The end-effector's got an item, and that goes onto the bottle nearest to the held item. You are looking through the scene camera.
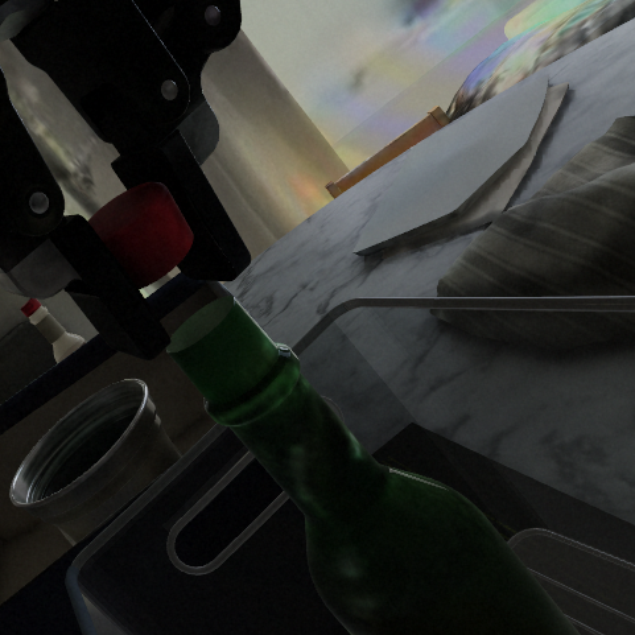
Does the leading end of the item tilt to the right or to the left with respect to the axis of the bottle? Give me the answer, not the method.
left

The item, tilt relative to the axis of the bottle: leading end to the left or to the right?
left

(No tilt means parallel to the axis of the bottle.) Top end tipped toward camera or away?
toward

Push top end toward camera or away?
away

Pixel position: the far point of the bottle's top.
[191, 315]

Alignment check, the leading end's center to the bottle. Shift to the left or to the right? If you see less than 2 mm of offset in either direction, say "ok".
ok

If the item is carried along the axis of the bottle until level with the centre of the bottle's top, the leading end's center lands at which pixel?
[203, 324]

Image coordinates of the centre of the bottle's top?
[199, 324]

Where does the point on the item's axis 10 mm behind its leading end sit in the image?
[126, 226]

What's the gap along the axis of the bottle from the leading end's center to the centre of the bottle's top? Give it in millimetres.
21 mm

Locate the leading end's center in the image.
[148, 259]

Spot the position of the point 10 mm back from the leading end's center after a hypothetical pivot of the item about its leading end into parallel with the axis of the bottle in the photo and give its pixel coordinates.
[121, 228]

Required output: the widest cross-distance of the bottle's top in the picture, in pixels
86

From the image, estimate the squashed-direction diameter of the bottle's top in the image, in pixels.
25
